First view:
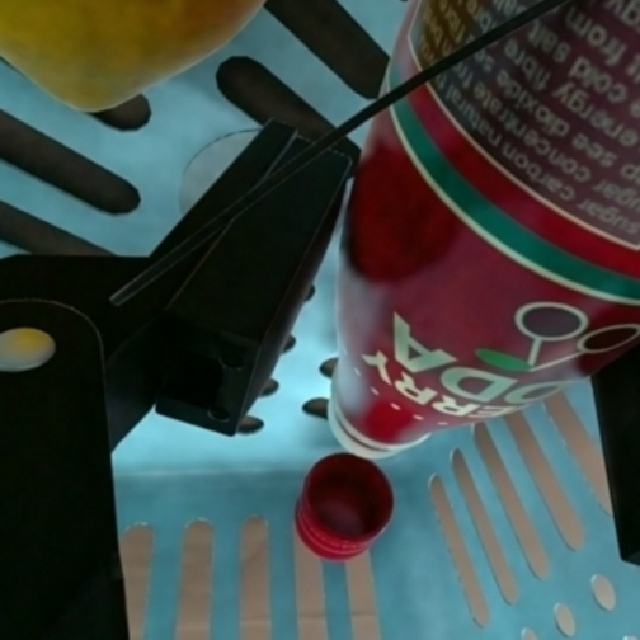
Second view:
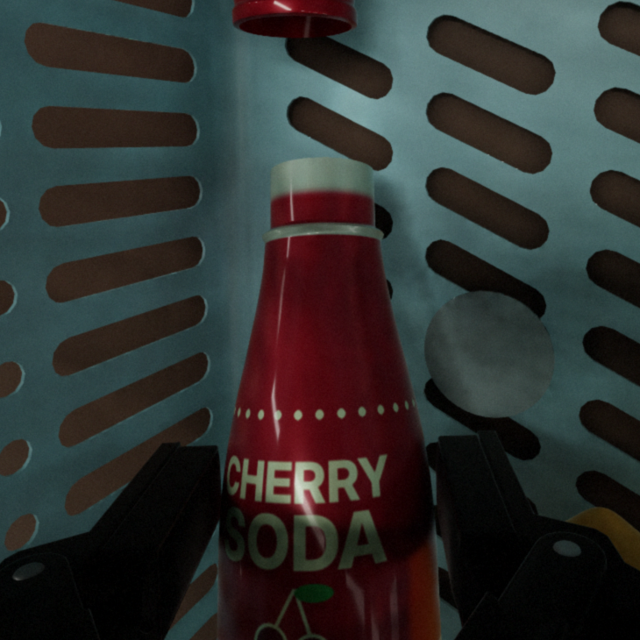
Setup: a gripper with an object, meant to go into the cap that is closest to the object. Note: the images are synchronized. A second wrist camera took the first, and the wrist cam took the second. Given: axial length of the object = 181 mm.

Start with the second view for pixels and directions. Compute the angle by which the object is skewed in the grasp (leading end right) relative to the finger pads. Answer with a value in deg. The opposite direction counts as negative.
0
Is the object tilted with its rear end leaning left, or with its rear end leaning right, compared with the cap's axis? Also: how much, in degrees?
Left, 1°
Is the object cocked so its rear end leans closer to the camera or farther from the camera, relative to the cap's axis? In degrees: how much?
Closer, 18°
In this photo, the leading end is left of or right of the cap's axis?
Right
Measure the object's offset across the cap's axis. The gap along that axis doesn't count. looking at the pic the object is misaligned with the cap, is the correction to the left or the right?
to the left
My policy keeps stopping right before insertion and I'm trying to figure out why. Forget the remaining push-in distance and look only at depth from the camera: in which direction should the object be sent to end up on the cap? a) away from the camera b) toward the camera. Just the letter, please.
b
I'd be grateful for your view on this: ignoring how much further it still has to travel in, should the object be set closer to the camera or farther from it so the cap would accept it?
closer
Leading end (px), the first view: (374, 411)
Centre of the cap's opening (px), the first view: (350, 493)
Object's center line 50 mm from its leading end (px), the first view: (425, 341)
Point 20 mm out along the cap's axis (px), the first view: (368, 461)
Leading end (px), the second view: (322, 172)
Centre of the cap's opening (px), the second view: (296, 27)
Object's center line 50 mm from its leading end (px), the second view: (325, 354)
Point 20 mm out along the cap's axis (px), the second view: (299, 104)
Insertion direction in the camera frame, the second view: [-0.02, -0.99, -0.14]
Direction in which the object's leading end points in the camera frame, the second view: [-0.04, -0.98, 0.18]
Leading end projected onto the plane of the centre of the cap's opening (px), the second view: (316, 30)
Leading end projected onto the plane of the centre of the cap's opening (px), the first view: (339, 477)
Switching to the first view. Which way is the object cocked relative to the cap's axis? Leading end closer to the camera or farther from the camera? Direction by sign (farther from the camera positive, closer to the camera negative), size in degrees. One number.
18
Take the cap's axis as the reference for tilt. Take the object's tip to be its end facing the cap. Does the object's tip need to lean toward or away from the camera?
It needs to lean toward the camera.
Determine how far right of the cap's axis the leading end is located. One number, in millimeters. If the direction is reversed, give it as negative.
-6.0
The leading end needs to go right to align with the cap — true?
Yes
